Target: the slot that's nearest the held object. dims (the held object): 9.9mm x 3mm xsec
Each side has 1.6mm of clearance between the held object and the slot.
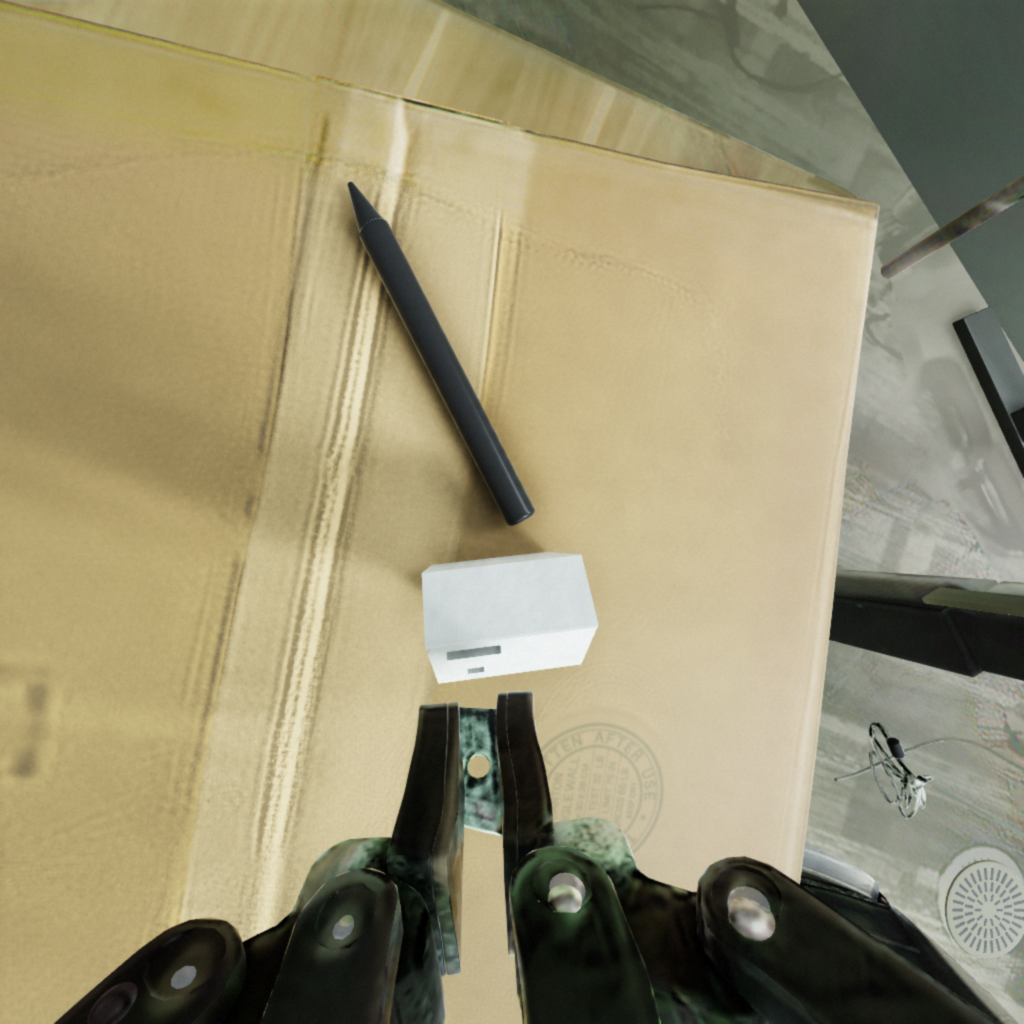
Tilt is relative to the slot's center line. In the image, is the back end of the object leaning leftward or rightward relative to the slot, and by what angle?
Leftward, 4°
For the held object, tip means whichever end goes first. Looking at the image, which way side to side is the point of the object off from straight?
Right
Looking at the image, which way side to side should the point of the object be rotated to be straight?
Left
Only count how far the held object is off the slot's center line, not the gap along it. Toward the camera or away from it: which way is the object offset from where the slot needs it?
Away
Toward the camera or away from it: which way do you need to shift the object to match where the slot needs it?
Toward
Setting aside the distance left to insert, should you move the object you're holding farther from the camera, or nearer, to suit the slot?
Nearer
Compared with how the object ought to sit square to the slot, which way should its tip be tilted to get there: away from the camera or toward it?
Toward it
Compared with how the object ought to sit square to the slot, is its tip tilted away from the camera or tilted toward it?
Away from the camera
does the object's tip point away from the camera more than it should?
yes
